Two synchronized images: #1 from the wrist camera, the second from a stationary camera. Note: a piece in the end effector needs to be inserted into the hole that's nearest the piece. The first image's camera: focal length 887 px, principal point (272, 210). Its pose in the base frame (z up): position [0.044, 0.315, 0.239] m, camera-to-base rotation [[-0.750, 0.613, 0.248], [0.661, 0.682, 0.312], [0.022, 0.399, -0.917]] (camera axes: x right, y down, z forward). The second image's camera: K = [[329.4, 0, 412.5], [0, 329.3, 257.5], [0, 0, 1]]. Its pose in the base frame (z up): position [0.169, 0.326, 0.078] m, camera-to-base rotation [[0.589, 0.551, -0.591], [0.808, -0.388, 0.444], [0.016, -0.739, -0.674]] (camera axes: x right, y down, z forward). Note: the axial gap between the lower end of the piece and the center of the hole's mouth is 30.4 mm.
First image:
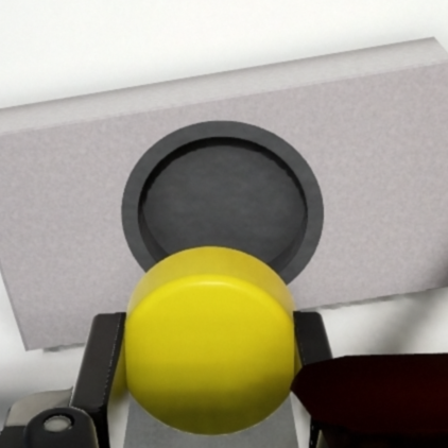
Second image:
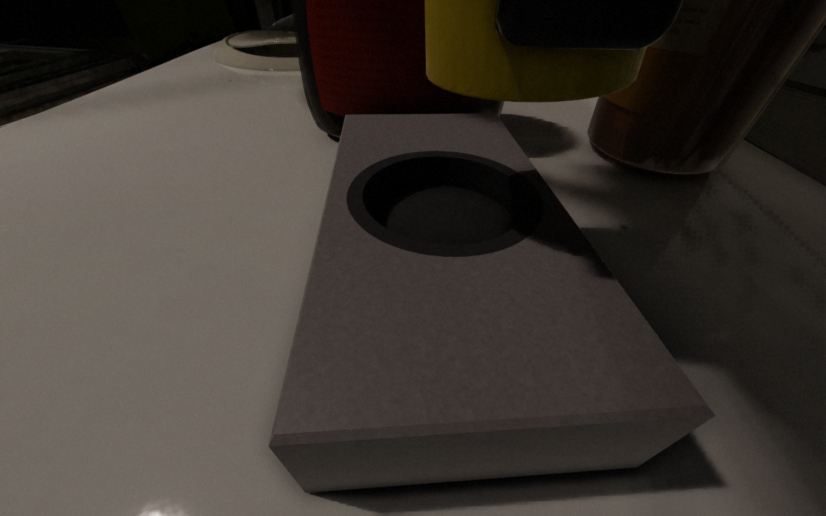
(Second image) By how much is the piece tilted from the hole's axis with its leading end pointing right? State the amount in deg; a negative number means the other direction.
4
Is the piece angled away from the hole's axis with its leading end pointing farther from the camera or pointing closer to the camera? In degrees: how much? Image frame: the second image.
farther, 1 degree
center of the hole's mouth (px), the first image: (222, 217)
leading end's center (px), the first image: (212, 325)
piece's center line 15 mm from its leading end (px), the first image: (208, 357)
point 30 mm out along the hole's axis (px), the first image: (218, 271)
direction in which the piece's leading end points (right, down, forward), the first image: [-0.01, -0.34, 0.94]
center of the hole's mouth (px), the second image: (443, 192)
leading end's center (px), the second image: (524, 70)
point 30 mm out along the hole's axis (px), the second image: (454, 67)
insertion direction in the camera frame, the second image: [-0.02, 0.74, 0.67]
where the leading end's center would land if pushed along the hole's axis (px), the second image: (496, 199)
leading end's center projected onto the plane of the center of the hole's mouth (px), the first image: (216, 265)
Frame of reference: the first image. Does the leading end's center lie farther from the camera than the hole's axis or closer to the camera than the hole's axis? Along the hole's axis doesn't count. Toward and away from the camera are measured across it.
farther
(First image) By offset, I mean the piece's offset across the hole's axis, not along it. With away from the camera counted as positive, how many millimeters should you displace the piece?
-14.1 mm
